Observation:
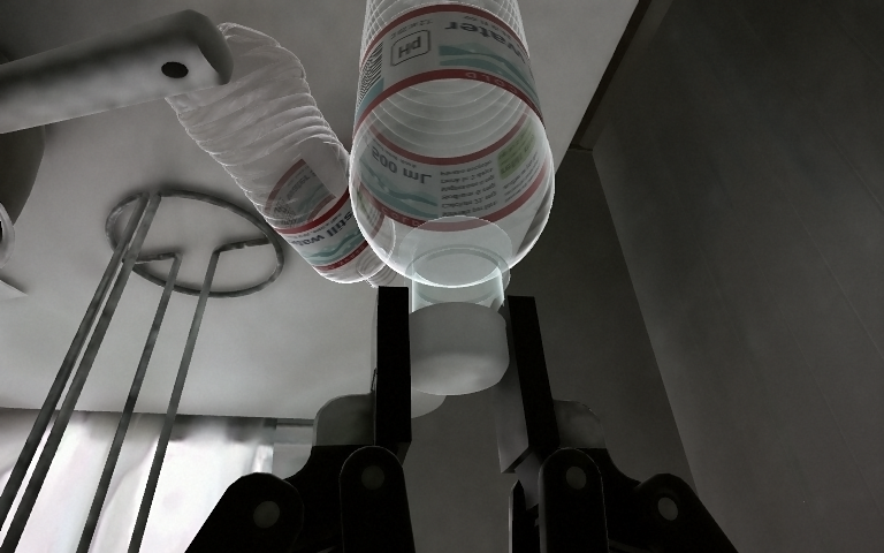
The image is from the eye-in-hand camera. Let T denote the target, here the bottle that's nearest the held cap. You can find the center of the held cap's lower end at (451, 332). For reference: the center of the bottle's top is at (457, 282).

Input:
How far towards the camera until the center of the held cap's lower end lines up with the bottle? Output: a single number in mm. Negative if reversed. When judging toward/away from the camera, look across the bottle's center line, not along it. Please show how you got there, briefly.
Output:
Leading end at (451, 332), bottle at (457, 282)
Gap along the axis ≈ 15.2 mm
Pushed straight on, it lands at (449, 283)
Its miss has a component of 0.9 px farther from the camera
Scale that way ≈ 2.18 px/mm
Offset = 0.9 / 2.18 = 0.4 mm
Answer: 0.4
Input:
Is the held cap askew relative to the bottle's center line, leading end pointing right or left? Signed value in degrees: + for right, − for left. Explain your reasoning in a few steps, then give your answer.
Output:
Leading end at (451, 332)
10 mm back along its center line: (454, 368)
If it were straight, that would be at (453, 368)
The difference has a component of 0.4 px right
At about 4.17 px/mm, that's 0.4 / 4.17 = 0.1 mm
Its tail end leans asin(0.1 / 10) = 1° that way, so its leading end points left
Answer: -1
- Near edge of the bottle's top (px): (455, 248)
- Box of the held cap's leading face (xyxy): [396, 301, 506, 358]
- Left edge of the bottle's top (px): (403, 285)
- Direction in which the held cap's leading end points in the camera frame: [-0.05, -0.80, 0.59]
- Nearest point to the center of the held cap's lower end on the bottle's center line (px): (460, 331)
